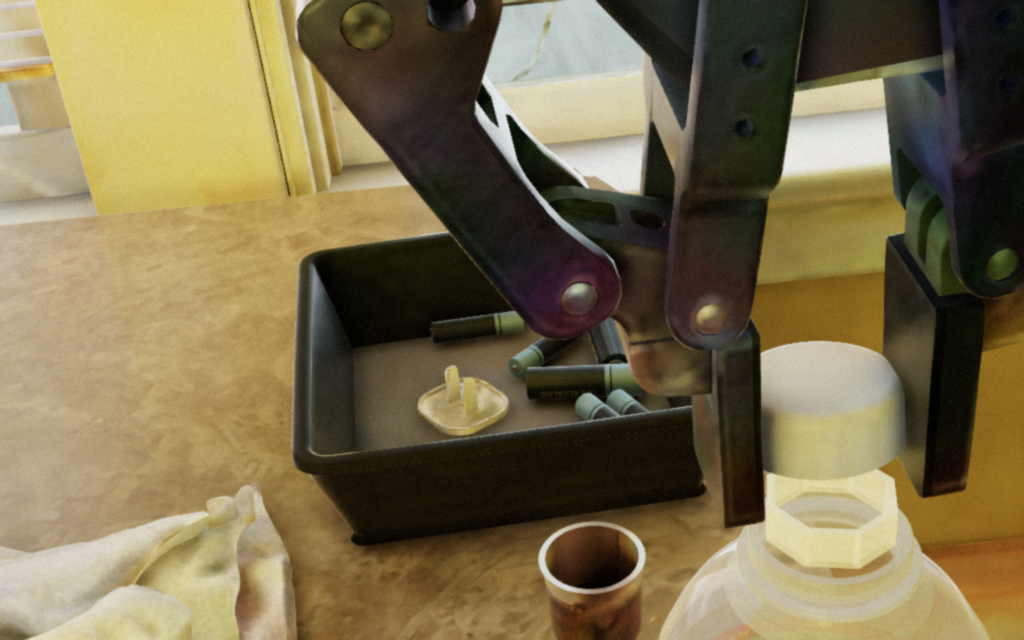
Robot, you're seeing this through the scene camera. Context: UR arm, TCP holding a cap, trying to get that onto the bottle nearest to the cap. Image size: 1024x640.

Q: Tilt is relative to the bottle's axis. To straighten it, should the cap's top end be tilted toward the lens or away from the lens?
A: Toward the lens, 4.9 degrees.
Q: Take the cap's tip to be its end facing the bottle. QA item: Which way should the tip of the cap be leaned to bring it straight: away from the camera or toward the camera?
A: The tip should be leaned 4.9° away from the camera.
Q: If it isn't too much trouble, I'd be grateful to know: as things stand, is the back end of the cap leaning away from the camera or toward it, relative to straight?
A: Away
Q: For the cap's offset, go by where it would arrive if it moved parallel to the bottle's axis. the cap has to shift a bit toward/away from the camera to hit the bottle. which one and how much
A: away, 1.4 mm
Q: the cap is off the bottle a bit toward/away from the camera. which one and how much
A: toward, 1.4 mm
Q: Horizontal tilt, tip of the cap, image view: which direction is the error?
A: Right
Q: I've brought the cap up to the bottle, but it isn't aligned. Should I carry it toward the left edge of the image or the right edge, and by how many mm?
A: The right edge, 2.3 mm
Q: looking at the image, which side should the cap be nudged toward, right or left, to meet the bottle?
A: right
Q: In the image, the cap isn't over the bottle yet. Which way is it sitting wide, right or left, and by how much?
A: Left, 2.3 mm
